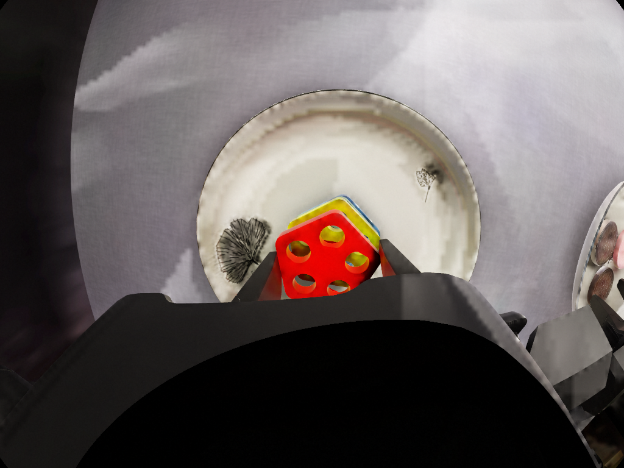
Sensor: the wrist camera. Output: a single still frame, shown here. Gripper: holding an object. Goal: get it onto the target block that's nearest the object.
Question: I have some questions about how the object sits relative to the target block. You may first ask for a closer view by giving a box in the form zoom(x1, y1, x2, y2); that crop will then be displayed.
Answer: zoom(250, 180, 460, 390)
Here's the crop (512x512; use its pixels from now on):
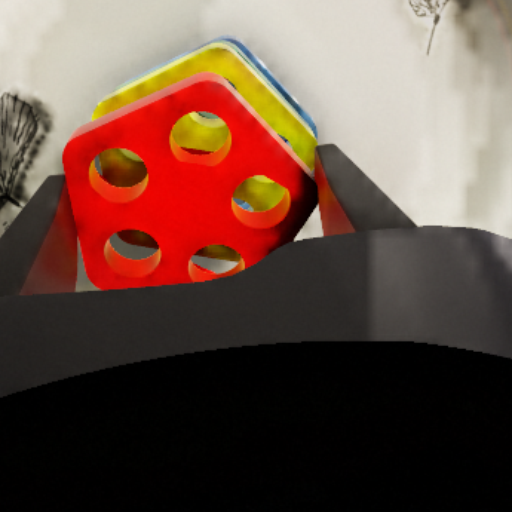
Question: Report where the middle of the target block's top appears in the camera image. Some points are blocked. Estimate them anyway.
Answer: (201, 166)
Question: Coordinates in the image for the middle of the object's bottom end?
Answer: (186, 194)
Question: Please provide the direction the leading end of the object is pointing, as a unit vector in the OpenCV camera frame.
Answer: [0.06, -0.34, 0.94]
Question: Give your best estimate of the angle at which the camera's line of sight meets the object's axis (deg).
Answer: 25°
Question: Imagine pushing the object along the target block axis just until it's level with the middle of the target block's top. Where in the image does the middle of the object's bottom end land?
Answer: (188, 175)
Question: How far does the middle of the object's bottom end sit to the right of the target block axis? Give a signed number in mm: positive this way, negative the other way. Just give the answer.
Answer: -2.6
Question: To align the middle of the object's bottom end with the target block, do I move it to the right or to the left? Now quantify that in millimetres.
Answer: Right, 2.6 mm
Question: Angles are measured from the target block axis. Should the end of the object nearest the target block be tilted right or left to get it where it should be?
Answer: right
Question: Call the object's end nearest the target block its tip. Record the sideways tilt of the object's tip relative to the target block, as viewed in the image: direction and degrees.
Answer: Left, 3°
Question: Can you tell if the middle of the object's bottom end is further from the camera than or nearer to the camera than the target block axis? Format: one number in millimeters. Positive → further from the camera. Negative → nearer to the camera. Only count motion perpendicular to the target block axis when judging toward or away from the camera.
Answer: 2.8
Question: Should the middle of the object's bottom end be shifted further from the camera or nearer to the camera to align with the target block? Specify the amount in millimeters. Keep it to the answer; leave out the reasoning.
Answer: Nearer, 2.8 mm
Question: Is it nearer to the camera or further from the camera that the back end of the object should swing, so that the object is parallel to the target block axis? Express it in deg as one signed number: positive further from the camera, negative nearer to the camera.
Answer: -3
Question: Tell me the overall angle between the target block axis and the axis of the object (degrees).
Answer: 4°
